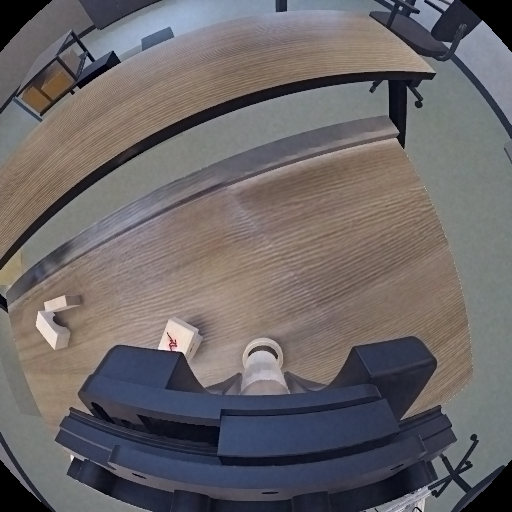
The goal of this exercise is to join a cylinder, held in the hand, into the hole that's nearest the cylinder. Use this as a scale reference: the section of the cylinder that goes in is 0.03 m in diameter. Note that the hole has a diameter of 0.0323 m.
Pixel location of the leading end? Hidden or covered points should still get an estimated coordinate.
(261, 365)
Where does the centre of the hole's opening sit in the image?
(262, 360)
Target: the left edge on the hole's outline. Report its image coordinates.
(246, 358)
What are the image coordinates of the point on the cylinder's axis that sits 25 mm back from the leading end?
(262, 372)
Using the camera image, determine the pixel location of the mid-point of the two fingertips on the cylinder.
(262, 377)
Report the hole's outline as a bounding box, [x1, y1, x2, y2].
[246, 345, 278, 374]
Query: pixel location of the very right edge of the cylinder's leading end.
(277, 366)
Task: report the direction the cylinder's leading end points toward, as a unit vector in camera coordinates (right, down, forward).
[0.01, 0.24, 0.97]
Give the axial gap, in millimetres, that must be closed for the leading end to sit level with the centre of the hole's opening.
Unclear from this far: about 9 to 35 mm. A closer look would settle it.
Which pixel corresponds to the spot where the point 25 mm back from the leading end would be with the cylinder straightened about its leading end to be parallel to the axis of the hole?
(260, 375)
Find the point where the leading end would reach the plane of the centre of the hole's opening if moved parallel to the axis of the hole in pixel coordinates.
(262, 358)
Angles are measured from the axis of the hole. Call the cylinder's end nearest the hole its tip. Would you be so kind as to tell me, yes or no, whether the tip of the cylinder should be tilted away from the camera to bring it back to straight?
No
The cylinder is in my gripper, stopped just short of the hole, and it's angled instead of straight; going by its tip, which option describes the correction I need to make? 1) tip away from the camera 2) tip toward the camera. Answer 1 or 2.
2
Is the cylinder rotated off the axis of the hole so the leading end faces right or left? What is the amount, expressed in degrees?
2 degrees left
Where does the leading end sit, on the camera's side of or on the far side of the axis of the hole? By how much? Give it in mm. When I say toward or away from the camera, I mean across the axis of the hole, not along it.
1.6 mm to the camera's side
